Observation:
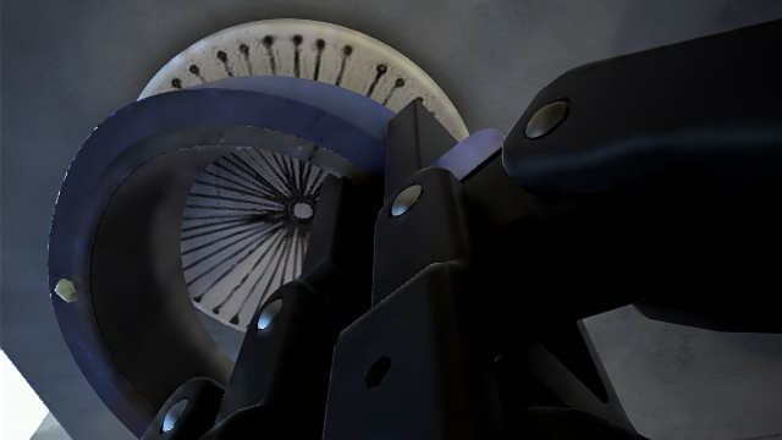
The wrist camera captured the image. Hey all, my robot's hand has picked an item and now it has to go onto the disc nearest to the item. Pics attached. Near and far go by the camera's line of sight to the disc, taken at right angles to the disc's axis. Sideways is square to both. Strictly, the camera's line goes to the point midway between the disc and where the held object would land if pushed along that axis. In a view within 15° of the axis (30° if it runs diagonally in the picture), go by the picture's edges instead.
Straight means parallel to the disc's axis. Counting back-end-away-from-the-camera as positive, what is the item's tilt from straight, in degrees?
-7 degrees

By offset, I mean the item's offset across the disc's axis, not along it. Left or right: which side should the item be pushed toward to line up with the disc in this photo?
left

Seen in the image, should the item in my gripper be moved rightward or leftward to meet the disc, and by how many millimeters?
Leftward, 1.8 mm

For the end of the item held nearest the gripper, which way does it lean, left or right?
left
